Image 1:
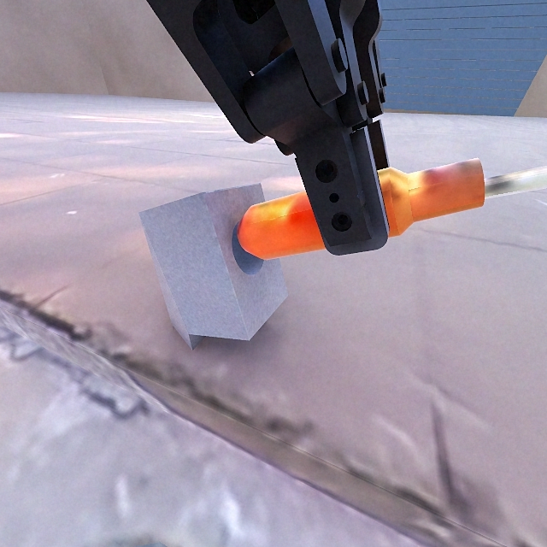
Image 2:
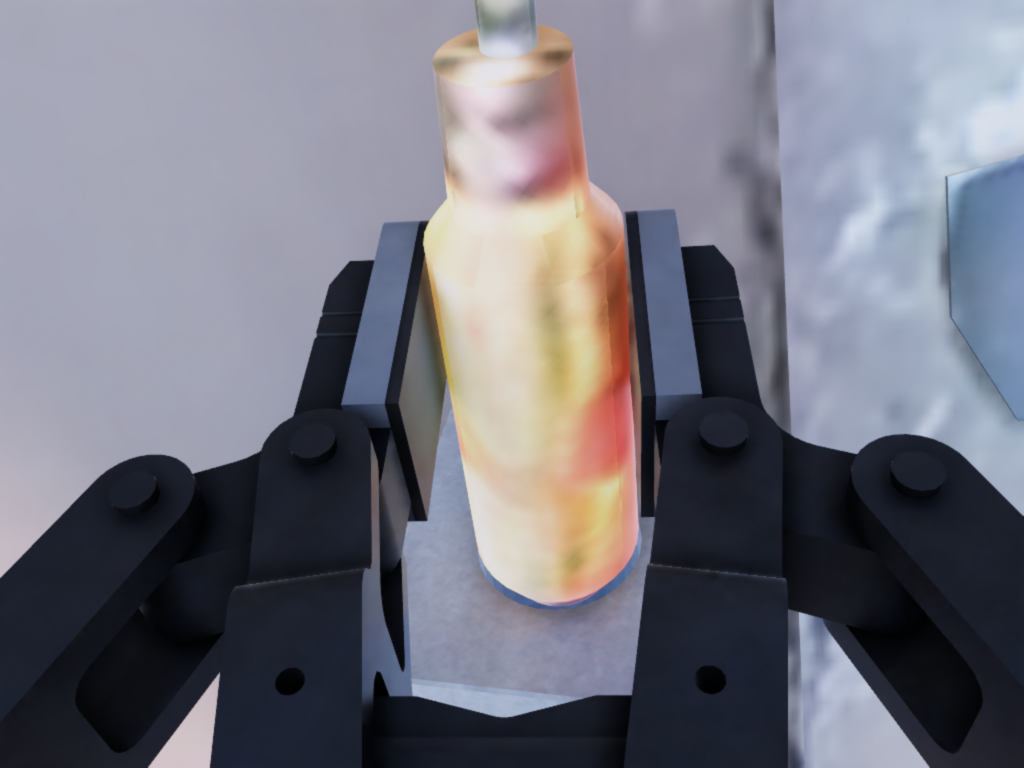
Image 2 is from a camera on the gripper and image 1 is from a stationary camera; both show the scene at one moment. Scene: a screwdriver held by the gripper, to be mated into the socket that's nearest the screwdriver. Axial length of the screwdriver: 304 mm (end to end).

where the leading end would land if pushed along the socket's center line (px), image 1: (244, 236)
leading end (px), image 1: (247, 235)
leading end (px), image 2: (560, 562)
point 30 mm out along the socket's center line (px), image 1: (298, 240)
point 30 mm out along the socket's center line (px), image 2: (542, 421)
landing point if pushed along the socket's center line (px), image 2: (561, 570)
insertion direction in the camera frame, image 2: [0.12, 0.76, 0.64]

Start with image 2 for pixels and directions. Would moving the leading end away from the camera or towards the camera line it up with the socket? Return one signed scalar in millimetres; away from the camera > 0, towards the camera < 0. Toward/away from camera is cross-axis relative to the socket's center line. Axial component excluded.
7.1

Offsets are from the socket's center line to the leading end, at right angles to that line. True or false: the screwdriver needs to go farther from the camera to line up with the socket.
True
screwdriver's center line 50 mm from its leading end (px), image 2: (538, 353)

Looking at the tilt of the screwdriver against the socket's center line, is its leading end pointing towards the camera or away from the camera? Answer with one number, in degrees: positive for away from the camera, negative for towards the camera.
3

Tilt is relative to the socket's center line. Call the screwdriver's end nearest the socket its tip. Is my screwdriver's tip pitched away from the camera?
Yes.

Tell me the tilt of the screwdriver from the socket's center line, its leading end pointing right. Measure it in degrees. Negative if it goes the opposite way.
-1

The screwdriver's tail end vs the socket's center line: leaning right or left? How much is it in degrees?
right, 1°
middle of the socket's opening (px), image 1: (249, 247)
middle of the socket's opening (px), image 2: (558, 540)
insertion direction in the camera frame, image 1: [-0.86, 0.05, 0.51]
